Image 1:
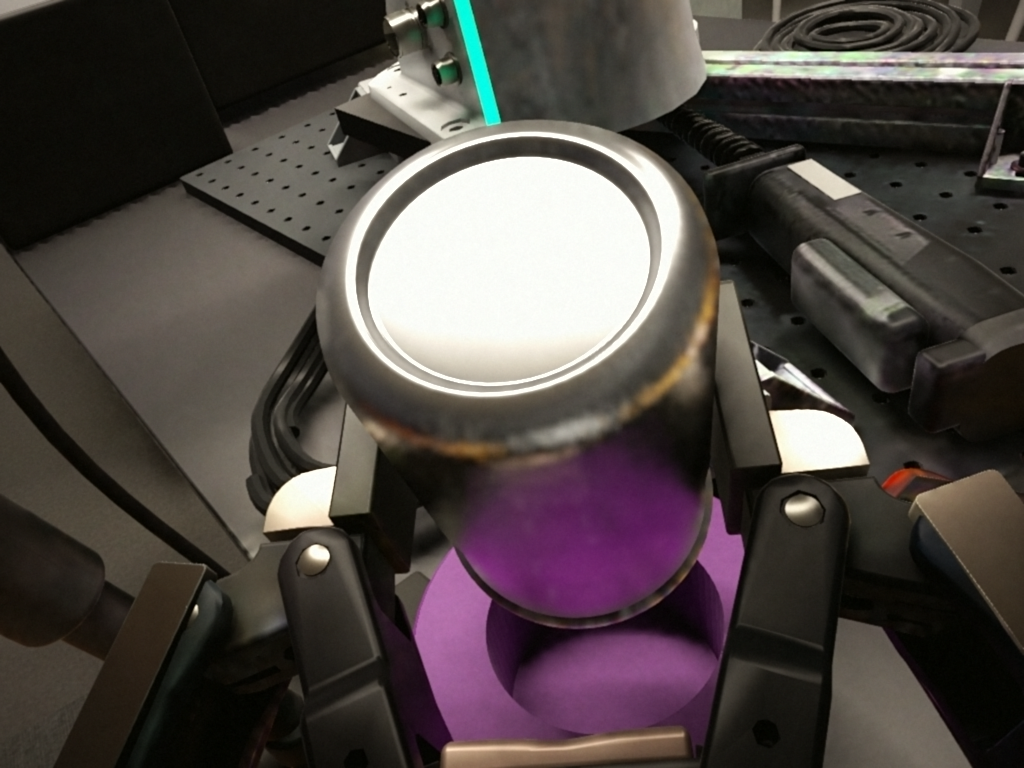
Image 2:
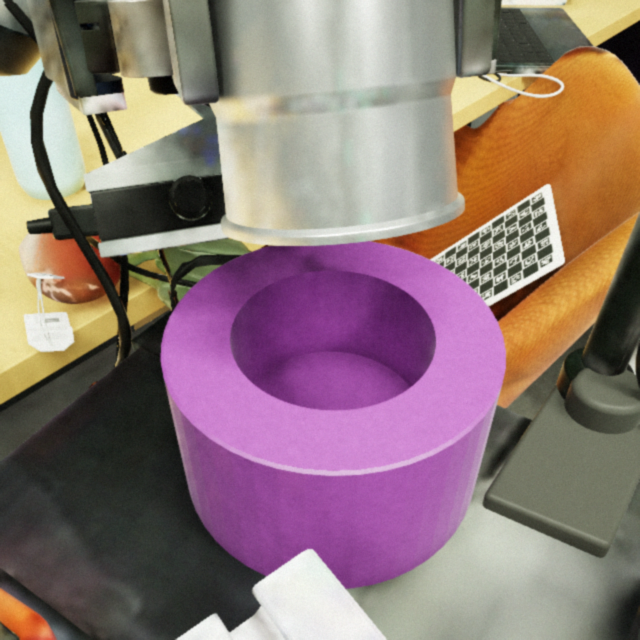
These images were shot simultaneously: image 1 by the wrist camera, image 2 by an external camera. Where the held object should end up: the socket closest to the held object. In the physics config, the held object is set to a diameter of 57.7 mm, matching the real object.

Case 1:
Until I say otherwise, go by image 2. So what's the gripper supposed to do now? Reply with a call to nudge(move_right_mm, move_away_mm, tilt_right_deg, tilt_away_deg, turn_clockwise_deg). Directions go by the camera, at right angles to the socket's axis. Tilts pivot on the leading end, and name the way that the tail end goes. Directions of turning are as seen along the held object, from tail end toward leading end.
nudge(-1.7, 3.7, 6, -20, 0)
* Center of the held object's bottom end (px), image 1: [575, 492]
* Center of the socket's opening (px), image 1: [601, 617]
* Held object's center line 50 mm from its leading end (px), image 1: [542, 382]
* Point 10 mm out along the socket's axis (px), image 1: [596, 593]
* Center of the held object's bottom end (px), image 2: [341, 214]
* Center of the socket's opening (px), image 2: [332, 332]
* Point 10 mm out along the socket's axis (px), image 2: [333, 305]
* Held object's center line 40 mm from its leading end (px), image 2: [326, 33]
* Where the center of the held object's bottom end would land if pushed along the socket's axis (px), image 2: [338, 341]
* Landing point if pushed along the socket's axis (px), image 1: [598, 603]
